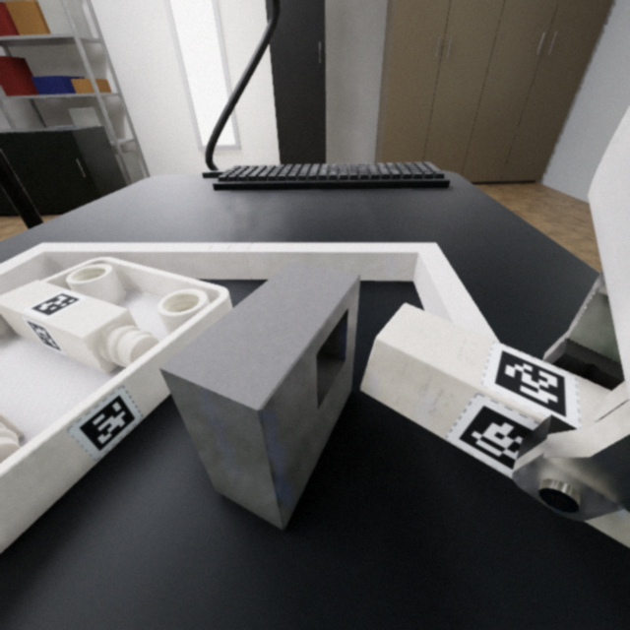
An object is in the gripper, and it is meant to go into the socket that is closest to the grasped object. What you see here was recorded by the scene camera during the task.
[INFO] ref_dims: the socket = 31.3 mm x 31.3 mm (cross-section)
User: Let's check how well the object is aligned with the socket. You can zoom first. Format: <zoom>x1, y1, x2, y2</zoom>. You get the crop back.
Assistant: <zoom>270, 220, 600, 550</zoom>
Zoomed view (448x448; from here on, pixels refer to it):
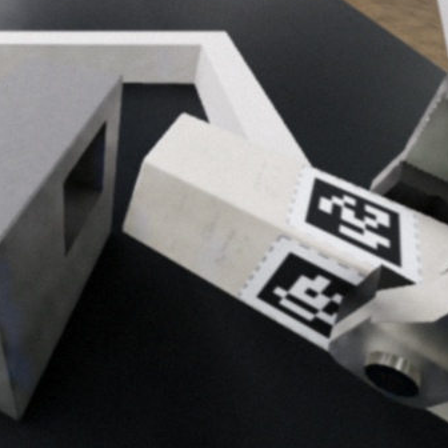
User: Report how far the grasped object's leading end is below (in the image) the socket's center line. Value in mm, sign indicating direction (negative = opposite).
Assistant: -11
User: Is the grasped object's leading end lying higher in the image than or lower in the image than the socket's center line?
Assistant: Higher
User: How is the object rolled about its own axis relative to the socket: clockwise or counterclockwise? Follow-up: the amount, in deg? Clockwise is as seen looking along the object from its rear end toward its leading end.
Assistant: 2° clockwise
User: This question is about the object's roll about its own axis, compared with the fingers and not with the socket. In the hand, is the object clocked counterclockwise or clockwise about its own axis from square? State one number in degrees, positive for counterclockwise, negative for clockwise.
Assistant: -3
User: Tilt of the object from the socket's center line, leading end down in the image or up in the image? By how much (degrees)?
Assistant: 11° up
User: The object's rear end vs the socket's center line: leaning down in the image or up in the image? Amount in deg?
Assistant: 11° down
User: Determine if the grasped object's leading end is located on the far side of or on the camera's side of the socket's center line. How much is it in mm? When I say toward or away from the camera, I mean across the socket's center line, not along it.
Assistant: 9 mm to the far side
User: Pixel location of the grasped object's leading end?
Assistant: (152, 170)
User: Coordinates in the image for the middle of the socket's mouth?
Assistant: (86, 187)
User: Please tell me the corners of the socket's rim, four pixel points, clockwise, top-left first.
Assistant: (106, 118), (102, 191), (64, 259), (63, 182)
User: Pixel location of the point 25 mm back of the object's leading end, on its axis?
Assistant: (230, 210)
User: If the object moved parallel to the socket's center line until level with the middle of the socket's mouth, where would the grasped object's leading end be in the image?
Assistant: (102, 156)
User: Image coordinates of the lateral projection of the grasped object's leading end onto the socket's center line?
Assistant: (138, 204)
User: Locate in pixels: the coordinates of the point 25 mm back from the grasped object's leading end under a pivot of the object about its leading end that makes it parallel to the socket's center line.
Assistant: (236, 194)
